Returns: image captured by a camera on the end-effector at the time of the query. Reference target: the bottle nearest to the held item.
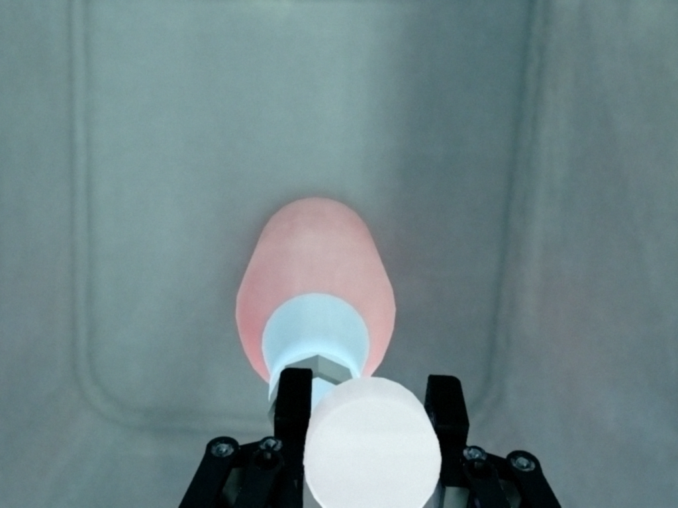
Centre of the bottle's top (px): [315, 417]
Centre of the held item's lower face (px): [369, 438]
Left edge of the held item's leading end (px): [306, 443]
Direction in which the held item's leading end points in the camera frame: [-0.01, -0.07, 1.00]
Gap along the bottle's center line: 15.0 mm
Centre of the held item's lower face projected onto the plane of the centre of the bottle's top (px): [364, 411]

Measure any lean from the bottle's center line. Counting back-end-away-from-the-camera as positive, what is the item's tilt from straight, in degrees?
-8.0 degrees

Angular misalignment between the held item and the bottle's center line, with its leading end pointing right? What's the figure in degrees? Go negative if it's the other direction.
+0.9
